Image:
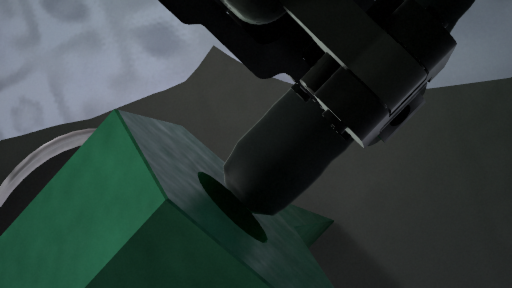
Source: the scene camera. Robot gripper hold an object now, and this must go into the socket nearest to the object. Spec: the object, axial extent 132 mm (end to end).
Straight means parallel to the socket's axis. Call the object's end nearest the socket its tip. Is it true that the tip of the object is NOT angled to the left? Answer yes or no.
no

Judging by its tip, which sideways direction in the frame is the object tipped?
Left

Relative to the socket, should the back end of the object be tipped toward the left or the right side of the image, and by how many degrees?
Toward the left side, 1.9 degrees

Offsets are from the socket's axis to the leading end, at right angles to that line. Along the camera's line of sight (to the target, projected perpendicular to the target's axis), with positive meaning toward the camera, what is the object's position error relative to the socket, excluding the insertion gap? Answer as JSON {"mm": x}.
{"mm": -6.2}

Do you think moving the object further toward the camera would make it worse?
No

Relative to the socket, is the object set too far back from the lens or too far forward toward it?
Too far back from the lens, 6.2 mm.

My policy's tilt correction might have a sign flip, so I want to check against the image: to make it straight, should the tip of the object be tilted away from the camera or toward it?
The tip should be tilted away from the camera.
